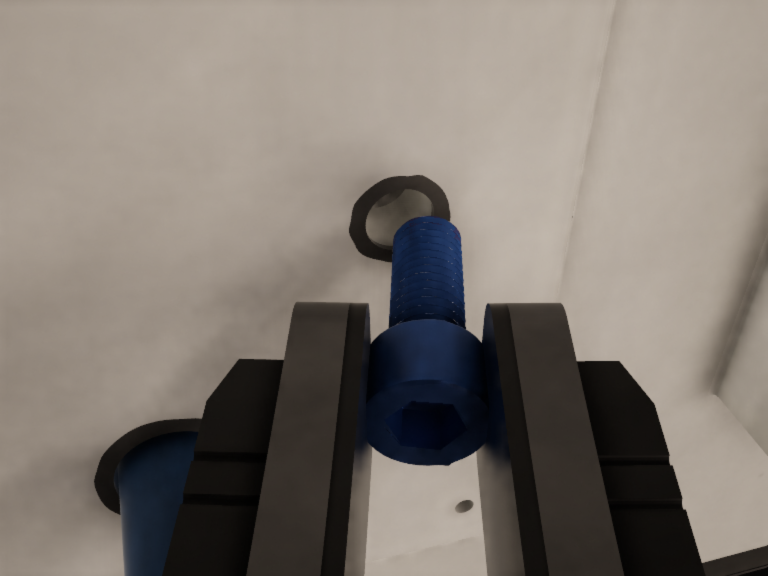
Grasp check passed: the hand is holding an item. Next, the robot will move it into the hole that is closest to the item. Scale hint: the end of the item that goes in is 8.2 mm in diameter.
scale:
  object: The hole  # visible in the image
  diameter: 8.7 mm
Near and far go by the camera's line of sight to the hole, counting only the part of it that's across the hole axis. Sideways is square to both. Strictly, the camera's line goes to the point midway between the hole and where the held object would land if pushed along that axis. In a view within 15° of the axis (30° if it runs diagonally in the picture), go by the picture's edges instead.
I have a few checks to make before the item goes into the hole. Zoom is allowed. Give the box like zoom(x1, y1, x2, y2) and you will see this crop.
zoom(300, 140, 590, 430)
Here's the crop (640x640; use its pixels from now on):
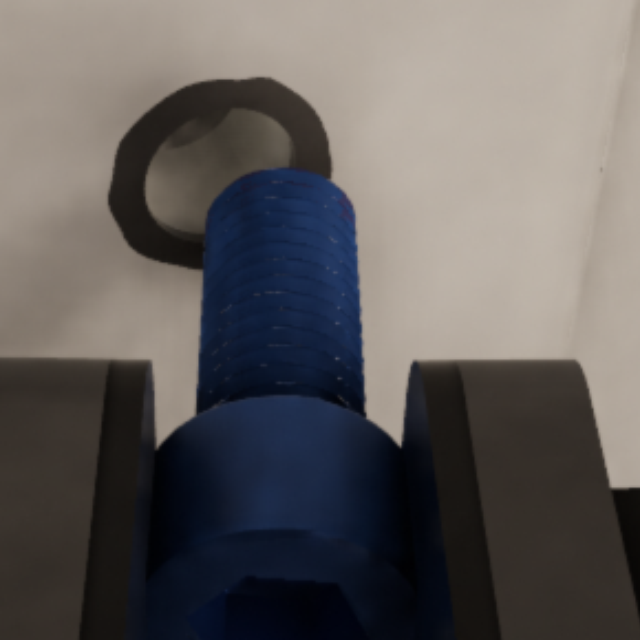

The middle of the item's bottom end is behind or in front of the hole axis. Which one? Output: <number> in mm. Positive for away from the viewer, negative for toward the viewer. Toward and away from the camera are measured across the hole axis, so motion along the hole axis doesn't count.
1.3

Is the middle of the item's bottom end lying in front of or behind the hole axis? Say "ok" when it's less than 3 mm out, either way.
ok

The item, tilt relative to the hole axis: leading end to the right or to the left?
right

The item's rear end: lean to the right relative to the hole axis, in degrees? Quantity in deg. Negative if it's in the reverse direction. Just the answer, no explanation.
-18.1
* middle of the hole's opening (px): [221, 176]
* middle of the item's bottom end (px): [280, 222]
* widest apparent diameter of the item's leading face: 150 px
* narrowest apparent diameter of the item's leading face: 118 px
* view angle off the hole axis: 37.8°
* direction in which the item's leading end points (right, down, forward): [0.04, -0.65, 0.76]
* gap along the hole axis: 4.3 mm
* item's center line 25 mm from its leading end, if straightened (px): [462, 536]
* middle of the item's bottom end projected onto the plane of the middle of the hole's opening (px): [255, 179]
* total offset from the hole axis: 2.1 mm
